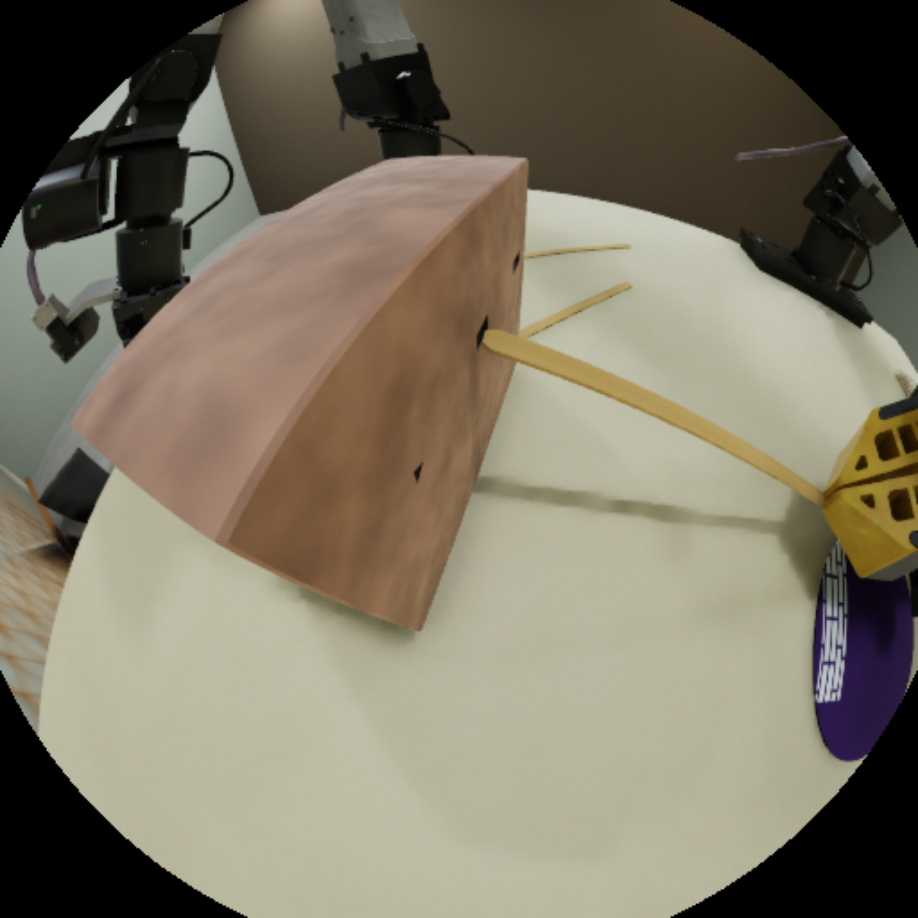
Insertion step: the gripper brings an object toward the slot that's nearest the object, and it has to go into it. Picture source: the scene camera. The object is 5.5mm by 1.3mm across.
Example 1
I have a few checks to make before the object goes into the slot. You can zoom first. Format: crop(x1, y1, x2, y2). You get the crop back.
crop(420, 240, 620, 440)
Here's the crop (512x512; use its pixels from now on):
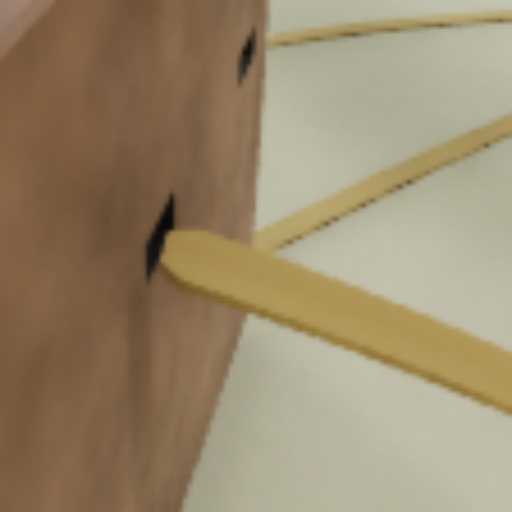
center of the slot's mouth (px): [161, 235]
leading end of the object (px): [162, 250]
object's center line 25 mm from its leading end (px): [443, 354]
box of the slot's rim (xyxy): [147, 191, 173, 280]
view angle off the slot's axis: 77°
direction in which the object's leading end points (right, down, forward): [-0.95, -0.29, -0.07]
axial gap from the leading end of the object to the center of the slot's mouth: 2 mm
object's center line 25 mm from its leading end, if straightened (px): [474, 319]
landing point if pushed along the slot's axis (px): [134, 245]

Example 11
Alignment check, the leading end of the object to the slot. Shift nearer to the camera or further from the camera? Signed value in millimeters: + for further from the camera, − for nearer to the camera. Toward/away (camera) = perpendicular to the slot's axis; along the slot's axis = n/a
9

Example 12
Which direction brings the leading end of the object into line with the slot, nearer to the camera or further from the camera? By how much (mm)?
further, 9 mm

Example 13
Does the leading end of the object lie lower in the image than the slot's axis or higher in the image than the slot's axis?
lower

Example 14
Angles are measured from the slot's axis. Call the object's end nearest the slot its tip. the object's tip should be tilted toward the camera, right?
no

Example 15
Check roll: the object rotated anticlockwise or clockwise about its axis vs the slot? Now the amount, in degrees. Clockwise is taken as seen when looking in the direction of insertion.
Unclear from this view: probably between 1° anticlockwise and 32° anticlockwise. A closer look or another angle would help.

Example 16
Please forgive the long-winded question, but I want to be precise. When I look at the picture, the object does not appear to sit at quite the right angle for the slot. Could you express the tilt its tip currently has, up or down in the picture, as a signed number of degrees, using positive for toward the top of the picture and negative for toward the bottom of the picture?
+8°

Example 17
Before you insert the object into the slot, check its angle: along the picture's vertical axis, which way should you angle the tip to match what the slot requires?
Down
